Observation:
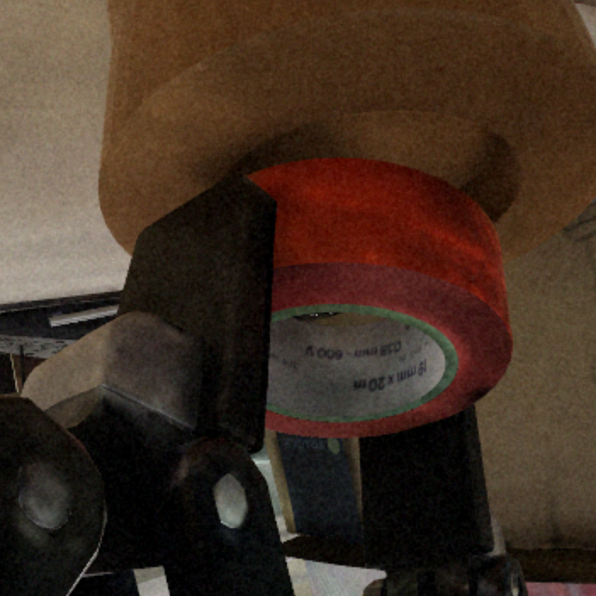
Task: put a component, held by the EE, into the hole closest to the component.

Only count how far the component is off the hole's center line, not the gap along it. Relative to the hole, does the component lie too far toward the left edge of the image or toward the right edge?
It lies too far toward the left edge.

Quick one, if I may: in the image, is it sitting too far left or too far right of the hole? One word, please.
left

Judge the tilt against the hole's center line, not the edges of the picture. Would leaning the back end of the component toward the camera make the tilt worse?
Yes

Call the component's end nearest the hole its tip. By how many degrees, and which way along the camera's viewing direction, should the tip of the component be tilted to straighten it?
14.0° toward the camera

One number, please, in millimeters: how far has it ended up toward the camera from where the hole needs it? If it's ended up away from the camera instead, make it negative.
-1.9 mm

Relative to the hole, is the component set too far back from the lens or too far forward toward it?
Too far back from the lens, 1.9 mm.

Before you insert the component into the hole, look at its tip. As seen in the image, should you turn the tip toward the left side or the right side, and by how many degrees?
The left side, 5.1 degrees

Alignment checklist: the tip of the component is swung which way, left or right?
right

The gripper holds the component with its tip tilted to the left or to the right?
The tip is tilted to the right.
